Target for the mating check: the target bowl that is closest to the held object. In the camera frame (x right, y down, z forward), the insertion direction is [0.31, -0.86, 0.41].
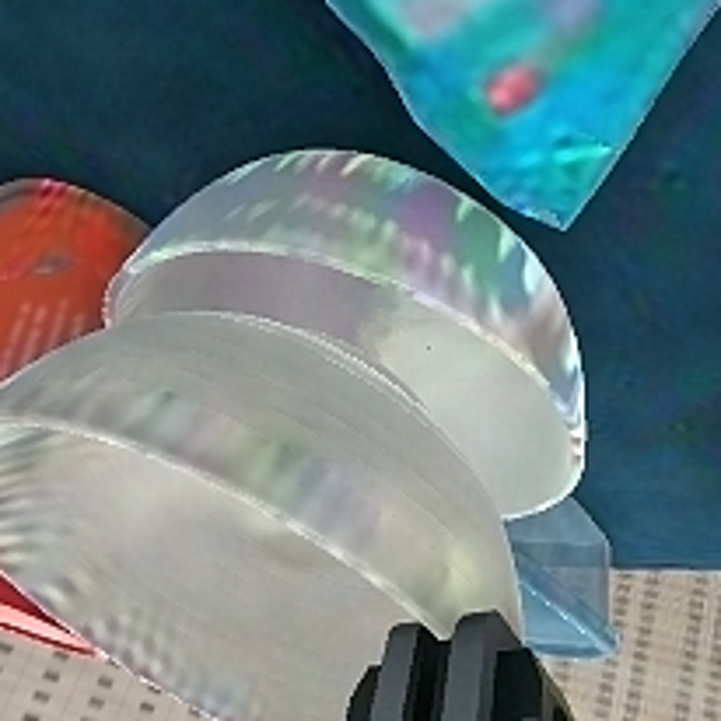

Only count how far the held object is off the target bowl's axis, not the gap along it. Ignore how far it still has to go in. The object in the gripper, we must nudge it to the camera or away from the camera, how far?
Away from the camera, 10.9 mm.
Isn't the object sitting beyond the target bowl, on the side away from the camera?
No
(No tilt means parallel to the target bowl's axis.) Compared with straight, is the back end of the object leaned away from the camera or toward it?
Toward the camera
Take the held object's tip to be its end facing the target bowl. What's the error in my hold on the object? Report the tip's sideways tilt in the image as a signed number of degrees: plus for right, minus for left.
9°
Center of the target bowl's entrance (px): [335, 412]
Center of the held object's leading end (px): [332, 421]
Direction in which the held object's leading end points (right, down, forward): [0.40, -0.71, 0.58]
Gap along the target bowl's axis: 7.3 mm
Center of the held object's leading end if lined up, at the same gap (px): [325, 437]
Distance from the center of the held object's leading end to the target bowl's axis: 10.9 mm
